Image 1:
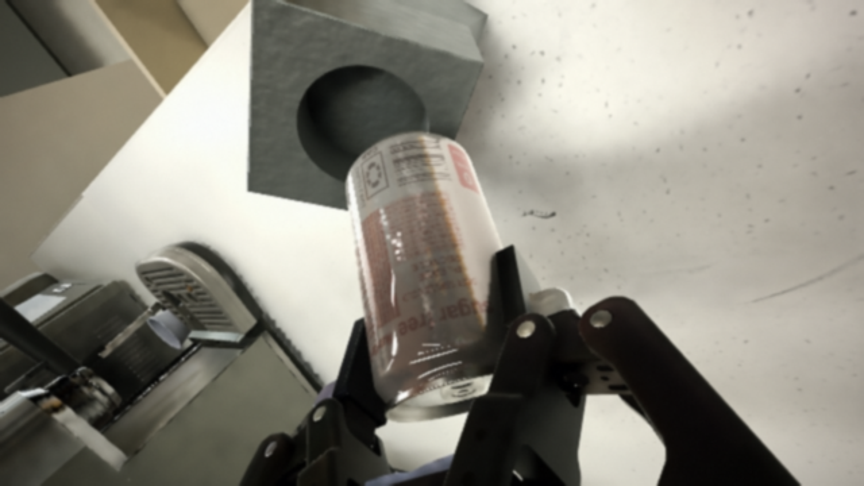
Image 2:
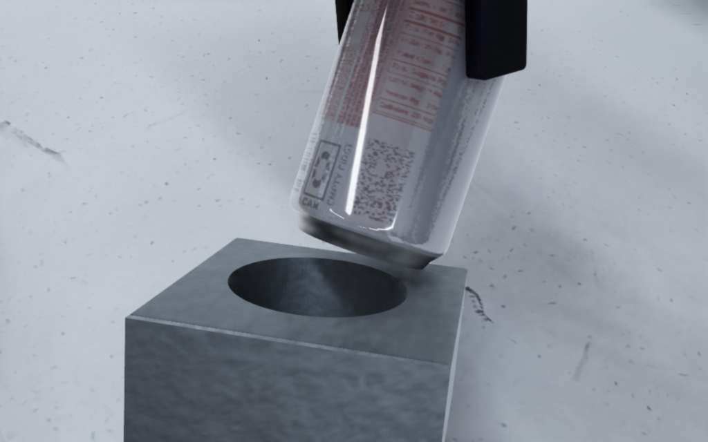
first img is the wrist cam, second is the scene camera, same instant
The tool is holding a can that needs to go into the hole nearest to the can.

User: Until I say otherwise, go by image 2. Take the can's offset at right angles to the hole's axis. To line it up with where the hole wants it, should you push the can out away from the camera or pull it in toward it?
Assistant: Pull in
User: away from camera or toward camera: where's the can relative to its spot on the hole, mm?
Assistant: away from camera, 19.9 mm
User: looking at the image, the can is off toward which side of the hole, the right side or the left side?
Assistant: the right side
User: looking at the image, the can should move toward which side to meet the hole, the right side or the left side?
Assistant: the left side
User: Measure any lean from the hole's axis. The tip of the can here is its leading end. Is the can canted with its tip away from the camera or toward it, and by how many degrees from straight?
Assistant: Tip toward the camera, 11°
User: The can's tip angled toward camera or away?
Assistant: toward
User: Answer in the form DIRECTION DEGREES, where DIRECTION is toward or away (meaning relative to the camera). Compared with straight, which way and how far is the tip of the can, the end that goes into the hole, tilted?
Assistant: toward 11
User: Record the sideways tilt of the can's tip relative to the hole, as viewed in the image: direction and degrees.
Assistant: Left, 13°
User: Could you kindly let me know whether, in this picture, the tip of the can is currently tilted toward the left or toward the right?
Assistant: The tip is tilted toward the left.
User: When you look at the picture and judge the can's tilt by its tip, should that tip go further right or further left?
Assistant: The tip should go further right.
